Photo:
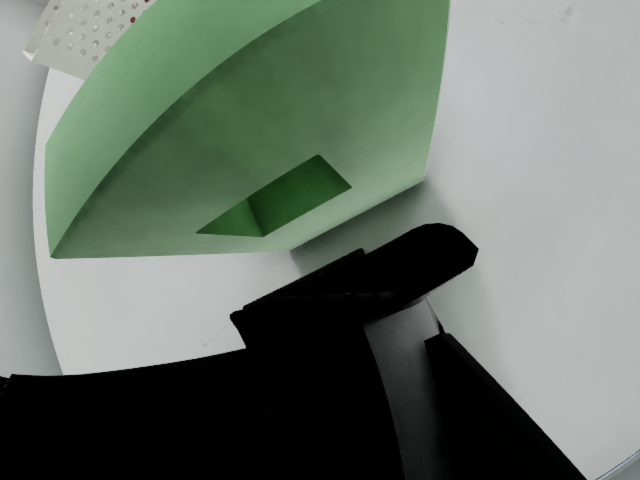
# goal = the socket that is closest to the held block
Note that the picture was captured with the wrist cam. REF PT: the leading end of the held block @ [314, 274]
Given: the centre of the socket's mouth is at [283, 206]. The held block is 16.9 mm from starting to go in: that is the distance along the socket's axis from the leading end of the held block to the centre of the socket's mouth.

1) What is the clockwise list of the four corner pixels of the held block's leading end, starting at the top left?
[240, 306], [361, 246], [369, 249], [285, 291]

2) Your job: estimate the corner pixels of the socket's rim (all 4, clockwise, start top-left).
[194, 233], [318, 153], [352, 187], [263, 237]

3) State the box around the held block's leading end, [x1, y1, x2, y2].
[240, 246, 369, 306]

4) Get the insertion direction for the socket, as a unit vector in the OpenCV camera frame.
[-0.42, -0.90, 0.15]

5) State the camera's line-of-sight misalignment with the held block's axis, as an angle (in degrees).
87°

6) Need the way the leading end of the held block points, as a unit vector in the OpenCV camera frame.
[-0.44, -0.89, 0.15]

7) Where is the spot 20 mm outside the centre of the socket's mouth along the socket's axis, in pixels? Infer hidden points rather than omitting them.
[319, 286]

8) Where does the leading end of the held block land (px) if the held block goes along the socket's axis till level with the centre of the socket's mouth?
[287, 215]

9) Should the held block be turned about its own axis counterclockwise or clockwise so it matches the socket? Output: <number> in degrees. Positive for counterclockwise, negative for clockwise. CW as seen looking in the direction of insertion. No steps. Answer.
5

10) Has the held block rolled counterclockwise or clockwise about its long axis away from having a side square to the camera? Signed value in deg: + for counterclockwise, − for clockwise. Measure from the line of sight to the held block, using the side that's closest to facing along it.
14

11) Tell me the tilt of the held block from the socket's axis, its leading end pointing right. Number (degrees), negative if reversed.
-1

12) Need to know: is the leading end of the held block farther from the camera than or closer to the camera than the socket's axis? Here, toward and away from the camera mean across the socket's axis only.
farther

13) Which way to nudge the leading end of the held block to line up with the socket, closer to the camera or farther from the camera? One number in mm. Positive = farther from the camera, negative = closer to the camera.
-8.7

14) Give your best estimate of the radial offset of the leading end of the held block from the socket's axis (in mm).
8.7 mm
